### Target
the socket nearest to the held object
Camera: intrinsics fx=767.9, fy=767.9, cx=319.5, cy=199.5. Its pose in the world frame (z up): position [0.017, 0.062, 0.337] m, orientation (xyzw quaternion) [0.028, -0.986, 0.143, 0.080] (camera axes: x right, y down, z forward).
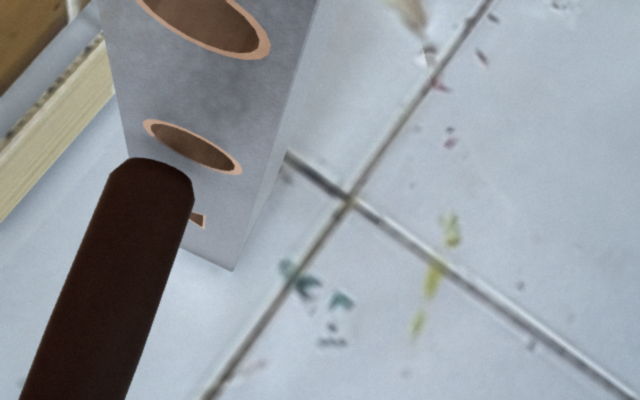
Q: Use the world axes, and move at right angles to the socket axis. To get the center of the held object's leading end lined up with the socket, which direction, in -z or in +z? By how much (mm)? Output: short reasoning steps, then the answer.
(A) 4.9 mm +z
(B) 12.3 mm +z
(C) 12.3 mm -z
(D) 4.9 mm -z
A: Move right ≈ 4.9 mm, along [-0.92, 0.37, -0.16]
Move away from the camera ≈ -13.2 mm, along [0.15, -0.06, -0.99]
z: 4.9 × -0.16 + -13.2 × -0.99 = 12.3 mm
So: B

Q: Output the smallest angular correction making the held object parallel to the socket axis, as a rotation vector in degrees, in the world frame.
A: [-9, 4, -9]

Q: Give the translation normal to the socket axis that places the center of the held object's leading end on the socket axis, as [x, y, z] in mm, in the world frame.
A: [-6.5, 2.6, 12.2]

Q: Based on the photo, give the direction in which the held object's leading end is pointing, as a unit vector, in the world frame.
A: [-0.22, -0.96, -0.16]

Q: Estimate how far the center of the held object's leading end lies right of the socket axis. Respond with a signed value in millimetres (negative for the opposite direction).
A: -4.9

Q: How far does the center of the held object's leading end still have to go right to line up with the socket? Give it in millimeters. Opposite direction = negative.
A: +4.9

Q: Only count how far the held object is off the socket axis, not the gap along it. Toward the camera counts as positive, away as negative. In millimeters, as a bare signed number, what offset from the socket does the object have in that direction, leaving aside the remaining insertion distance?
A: -13.2

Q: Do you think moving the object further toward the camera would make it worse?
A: No

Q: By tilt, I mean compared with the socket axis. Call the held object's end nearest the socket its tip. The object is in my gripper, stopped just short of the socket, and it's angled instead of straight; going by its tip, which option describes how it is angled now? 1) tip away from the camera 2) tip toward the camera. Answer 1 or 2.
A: 1

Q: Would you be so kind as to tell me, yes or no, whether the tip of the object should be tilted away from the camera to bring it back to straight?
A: No
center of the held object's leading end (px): (158, 173)
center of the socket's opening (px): (192, 147)
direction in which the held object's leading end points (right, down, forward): [0.22, -0.86, 0.46]
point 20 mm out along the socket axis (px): (158, 210)
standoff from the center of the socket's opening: 7.5 mm
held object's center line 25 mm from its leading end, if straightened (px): (116, 250)
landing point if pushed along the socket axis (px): (170, 151)
